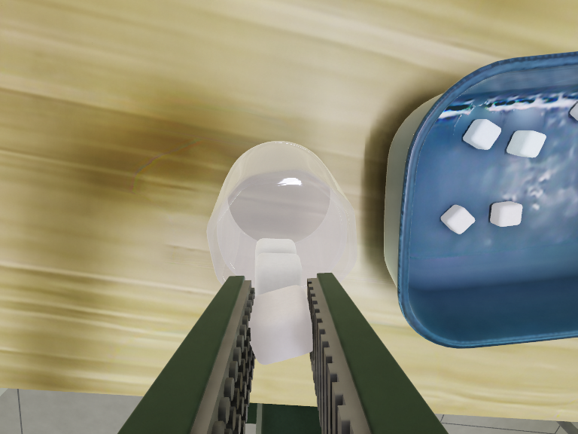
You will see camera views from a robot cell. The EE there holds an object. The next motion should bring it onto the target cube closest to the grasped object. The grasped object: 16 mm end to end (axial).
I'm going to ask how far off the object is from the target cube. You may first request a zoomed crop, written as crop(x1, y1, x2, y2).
crop(210, 210, 350, 350)
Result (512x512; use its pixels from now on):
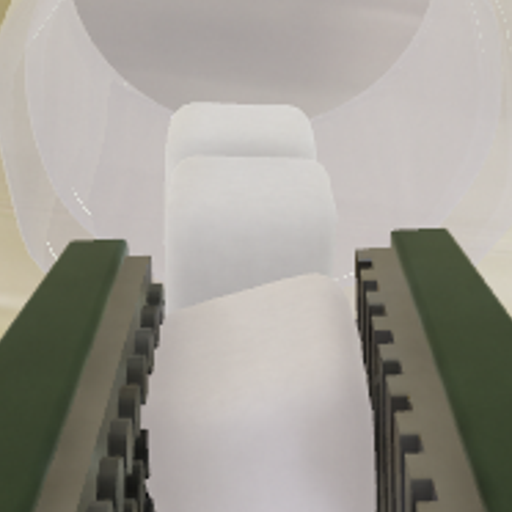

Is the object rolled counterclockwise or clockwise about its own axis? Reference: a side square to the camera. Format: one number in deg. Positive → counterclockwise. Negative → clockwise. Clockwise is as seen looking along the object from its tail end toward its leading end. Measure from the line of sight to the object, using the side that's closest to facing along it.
17

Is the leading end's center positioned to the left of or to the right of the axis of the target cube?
right

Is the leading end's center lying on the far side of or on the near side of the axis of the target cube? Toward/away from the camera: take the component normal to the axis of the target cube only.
near side

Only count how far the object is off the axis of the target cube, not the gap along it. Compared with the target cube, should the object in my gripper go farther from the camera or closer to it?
It should go farther from the camera.

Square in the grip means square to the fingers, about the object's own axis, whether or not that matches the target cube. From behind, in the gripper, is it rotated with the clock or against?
against

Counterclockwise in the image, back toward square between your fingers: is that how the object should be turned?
No

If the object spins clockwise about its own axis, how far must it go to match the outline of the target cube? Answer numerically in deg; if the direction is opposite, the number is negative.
20

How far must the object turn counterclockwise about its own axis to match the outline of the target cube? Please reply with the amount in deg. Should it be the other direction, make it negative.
-20

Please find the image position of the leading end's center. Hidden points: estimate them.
(261, 346)

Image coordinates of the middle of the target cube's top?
(250, 283)

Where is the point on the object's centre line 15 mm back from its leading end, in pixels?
(262, 472)

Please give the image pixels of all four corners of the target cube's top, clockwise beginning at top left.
(173, 207), (336, 213), (323, 355), (167, 351)

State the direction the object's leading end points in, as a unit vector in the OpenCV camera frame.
[-0.03, -0.27, 0.96]

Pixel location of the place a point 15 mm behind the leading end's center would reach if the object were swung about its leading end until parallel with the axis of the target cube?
(268, 476)

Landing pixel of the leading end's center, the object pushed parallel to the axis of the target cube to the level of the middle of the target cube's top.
(257, 263)
